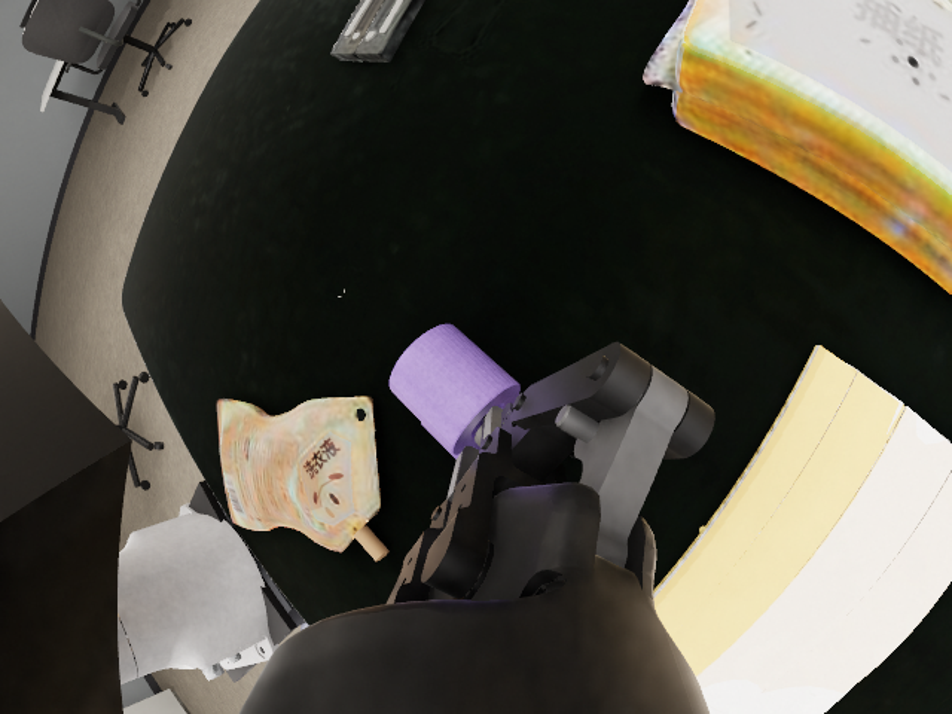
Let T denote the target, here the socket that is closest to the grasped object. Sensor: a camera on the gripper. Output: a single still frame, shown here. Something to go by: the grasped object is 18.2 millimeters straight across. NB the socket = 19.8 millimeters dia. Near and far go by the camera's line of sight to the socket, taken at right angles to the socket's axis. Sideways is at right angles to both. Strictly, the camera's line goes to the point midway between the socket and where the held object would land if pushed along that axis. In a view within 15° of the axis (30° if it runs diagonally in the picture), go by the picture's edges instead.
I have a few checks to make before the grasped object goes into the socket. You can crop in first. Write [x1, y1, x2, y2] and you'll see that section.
[430, 330, 580, 480]
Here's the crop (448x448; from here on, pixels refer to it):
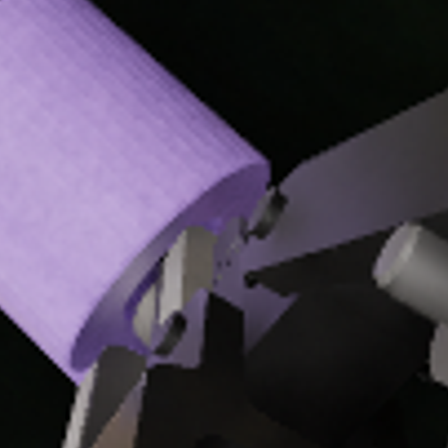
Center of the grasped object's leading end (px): [172, 295]
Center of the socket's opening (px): [172, 269]
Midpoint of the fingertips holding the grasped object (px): [200, 358]
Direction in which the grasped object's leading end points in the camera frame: [-0.62, -0.56, 0.55]
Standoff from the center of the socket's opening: 3.1 mm
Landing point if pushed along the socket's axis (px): [157, 281]
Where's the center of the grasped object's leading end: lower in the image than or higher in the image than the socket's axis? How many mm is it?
Lower, 2.7 mm
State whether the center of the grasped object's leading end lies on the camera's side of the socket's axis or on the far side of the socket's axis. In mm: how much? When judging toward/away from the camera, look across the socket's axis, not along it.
Hard to tell from this view: probably between 10.0 mm to the camera's side and 3.0 mm to the far side. A closer look or another angle would help.
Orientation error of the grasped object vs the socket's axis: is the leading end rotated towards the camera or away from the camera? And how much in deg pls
Away, 14°
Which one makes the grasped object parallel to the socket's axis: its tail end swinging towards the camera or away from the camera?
Away
